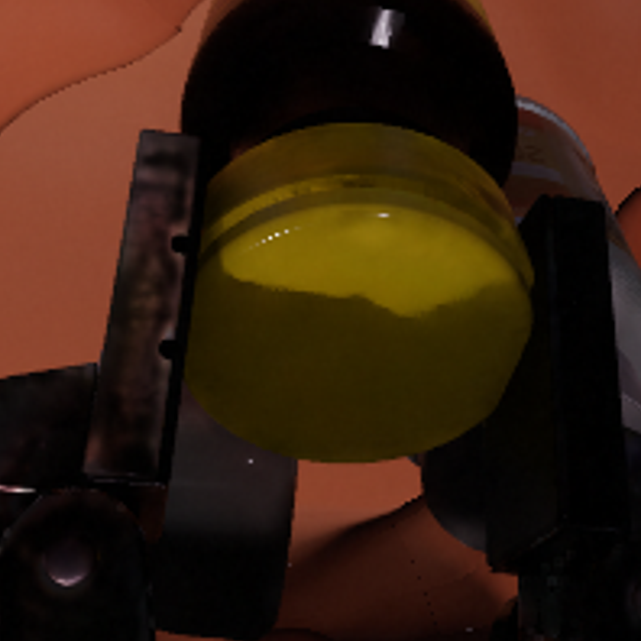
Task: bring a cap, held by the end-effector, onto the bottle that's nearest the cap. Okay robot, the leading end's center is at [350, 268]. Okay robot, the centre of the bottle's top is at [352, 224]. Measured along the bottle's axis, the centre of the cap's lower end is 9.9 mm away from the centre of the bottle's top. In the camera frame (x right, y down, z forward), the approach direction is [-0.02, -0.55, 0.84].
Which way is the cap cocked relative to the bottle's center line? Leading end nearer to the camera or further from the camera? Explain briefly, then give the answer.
Leading end at [350, 268]
10 mm back along its center line: [353, 326]
If it were straight, that would be at [351, 315]
The difference has a component of 11.7 px further from the camera
At about 7.51 px/mm, that's 11.7 / 7.51 = 1.6 mm
Its tail end leans asin(1.6 / 10) = 9° that way, so its leading end points nearer to the camera
=> Nearer

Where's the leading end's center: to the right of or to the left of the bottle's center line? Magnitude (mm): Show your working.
Leading end at [350, 268], bottle at [352, 224]
Gap along the axis ≈ 9.9 mm
Pushed straight on, it lands at [349, 227]
Its miss has a component of 3.3 px to the left
Scale that way ≈ 7.97 px/mm
Offset = 3.3 / 7.97 = 0.4 mm
=> 0.4 mm left

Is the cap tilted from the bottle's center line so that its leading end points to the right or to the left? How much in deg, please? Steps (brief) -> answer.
Leading end at [350, 268]
10 mm back along its center line: [353, 326]
If it were straight, that would be at [351, 315]
The difference has a component of 2.3 px to the right
At about 9.1 px/mm, that's 2.3 / 9.1 = 0.3 mm
Its tail end leans asin(0.3 / 10) = 2° that way, so its leading end points to the left
=> 2° left
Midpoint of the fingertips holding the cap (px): [359, 206]
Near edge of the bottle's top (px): [348, 105]
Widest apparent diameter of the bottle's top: 252 px
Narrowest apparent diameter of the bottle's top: 220 px
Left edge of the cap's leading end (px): [179, 275]
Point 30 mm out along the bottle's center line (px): [356, 369]
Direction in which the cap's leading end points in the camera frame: [-0.05, -0.67, 0.74]
